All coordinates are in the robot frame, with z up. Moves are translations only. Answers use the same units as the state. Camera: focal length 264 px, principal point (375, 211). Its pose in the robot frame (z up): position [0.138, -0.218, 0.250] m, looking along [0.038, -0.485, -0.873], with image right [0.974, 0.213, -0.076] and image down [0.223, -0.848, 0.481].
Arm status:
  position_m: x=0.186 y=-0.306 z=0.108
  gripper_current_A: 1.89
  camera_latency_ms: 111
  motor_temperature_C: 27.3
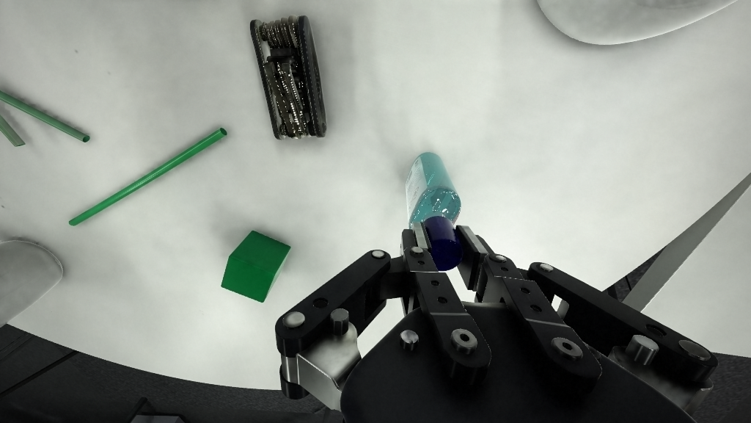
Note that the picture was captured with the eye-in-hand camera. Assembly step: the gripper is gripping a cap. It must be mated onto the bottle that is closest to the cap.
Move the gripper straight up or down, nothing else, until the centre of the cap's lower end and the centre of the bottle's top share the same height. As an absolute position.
x=0.186 y=-0.306 z=0.093
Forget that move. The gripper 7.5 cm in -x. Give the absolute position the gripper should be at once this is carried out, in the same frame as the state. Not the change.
x=0.111 y=-0.306 z=0.108
